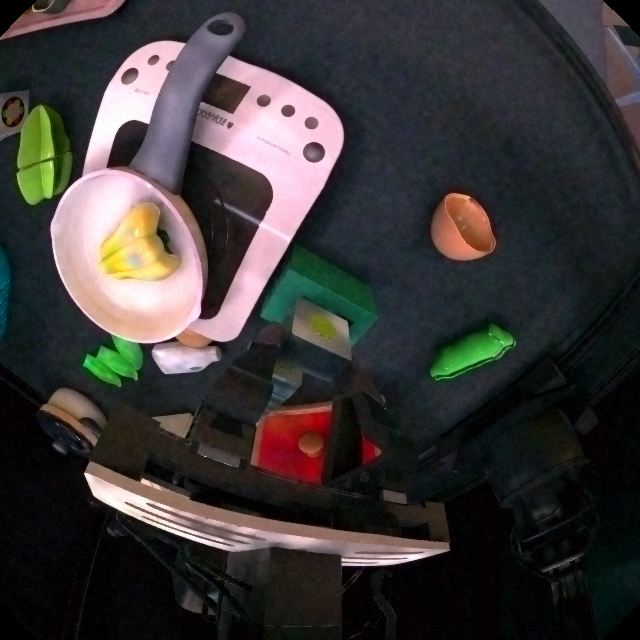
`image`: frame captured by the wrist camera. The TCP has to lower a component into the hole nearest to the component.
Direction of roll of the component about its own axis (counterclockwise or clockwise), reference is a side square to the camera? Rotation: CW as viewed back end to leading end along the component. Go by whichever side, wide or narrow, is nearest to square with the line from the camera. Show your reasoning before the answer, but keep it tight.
Across its leading end, its midline runs from (288, 307) to (338, 332)
Square to the camera, that would run from (285, 319) to (343, 321)
So it's rolled about 29° clockwise
So: clockwise
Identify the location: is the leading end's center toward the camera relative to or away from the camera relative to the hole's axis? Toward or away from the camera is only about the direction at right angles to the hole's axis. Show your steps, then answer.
Leading end at (314, 320), hole at (320, 321)
Gap along the axis ≈ 2.7 mm
Pushed straight in, it lands at (314, 317)
Its miss has a component of 3.2 px toward the camera
Scale that way ≈ 1.23 px/mm
Offset = 3.2 / 1.23 = 2.6 mm
So: toward
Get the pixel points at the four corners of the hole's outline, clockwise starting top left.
(303, 295), (354, 322), (335, 344), (286, 320)
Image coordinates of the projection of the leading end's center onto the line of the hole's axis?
(320, 323)
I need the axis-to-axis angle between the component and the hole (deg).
0°
